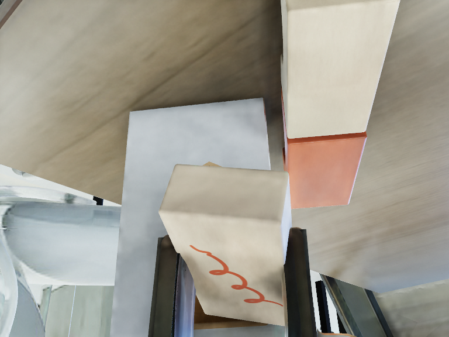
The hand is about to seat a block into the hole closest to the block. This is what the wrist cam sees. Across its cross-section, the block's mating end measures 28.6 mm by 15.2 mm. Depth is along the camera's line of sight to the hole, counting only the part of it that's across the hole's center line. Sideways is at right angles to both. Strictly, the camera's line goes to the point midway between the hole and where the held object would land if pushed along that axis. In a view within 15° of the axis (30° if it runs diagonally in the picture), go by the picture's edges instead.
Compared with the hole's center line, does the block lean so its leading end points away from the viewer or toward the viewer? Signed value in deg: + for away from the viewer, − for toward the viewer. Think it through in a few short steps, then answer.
If it were straight, the block would be seen about 14° from end-on
It's seen about 24° from end-on
Its back end leans 24 - 14 = 10° away from the viewer, so its leading end points toward the viewer
So: -10
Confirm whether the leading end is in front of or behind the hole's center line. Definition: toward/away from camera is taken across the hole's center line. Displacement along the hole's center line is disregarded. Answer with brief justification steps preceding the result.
Leading end at [250, 299], hole at [211, 295]
Gap along the axis ≈ 2.9 mm
Pushed straight in, it lands at [251, 301]
Its miss has a component of 22.9 px toward the viewer
Scale that way ≈ 2.93 px/mm
Offset = 22.9 / 2.93 = 7.8 mm
So: in front
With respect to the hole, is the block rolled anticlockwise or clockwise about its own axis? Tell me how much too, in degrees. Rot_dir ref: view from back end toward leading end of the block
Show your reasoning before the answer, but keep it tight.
Across its leading end, its midline runs from [209, 293] to [293, 304]
Matched to the hole, that would run from [208, 301] to [293, 296]
So it's rolled about 12° clockwise
So: 12° clockwise
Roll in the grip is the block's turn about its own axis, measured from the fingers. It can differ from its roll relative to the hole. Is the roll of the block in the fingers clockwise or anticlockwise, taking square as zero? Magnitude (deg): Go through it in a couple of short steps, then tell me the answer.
Across its leading end, its midline runs from [209, 293] to [293, 304]
Square in the fingers, that would run from [208, 300] to [293, 297]
So it's rolled about 11° clockwise
So: 11° clockwise
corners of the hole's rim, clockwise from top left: [168, 273], [254, 267], [258, 319], [166, 325]
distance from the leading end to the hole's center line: 13.7 mm
